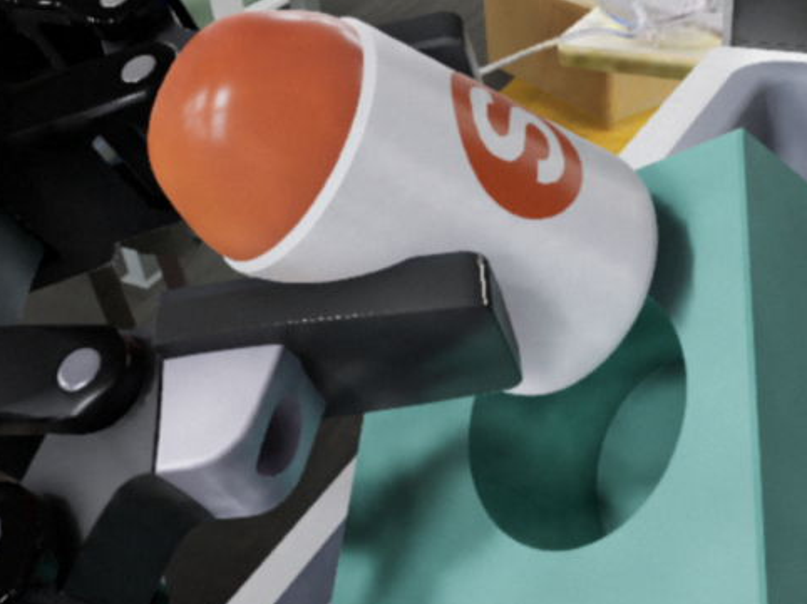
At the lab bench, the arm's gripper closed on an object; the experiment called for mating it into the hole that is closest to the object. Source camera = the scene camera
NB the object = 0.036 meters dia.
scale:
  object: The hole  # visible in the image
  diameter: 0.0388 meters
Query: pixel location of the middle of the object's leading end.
(557, 272)
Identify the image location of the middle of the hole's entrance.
(566, 406)
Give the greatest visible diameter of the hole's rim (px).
281 px
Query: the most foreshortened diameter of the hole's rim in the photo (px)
206 px
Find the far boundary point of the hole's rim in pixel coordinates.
(490, 357)
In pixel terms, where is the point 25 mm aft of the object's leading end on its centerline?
(422, 206)
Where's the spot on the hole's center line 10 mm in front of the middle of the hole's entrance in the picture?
(517, 382)
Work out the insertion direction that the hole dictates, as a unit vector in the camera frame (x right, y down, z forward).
[0.75, 0.43, 0.50]
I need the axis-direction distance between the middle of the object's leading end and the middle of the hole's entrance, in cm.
0.95 cm
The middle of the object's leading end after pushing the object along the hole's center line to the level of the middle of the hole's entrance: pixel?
(601, 298)
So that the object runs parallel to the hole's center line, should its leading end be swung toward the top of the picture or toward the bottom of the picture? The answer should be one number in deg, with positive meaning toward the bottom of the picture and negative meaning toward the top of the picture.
4
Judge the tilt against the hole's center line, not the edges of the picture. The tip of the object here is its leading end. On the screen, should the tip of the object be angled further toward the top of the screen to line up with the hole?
No
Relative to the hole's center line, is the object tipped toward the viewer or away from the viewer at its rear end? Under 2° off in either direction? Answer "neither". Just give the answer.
neither
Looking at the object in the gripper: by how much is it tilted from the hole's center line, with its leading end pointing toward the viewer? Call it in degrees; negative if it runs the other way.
-1
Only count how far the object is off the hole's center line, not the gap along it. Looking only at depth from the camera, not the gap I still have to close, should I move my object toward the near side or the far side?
Toward the near side.
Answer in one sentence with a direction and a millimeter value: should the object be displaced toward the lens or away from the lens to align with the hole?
It should be displaced 3.8 mm toward the lens.
